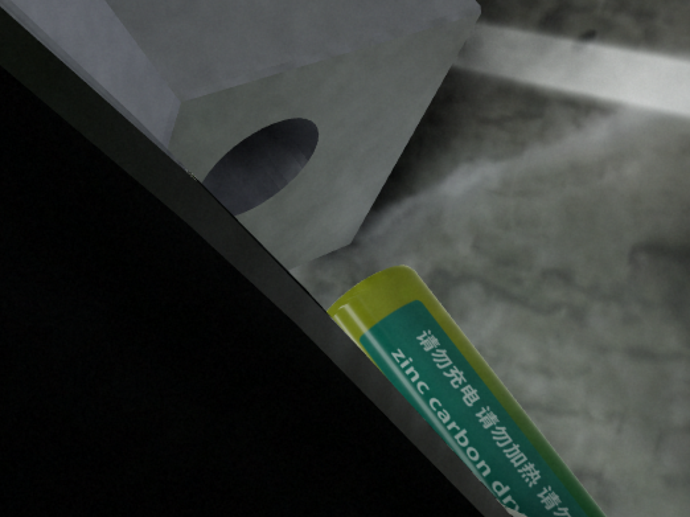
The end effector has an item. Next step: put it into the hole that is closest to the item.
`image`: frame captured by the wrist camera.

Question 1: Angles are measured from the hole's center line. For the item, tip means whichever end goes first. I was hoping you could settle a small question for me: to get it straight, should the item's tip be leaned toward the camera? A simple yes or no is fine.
Yes
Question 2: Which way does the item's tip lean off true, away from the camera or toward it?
Away
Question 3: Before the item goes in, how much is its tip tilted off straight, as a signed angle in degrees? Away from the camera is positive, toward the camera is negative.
+2°
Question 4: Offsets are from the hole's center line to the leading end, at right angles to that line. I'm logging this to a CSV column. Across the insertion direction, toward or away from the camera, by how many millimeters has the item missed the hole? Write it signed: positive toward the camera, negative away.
8.0
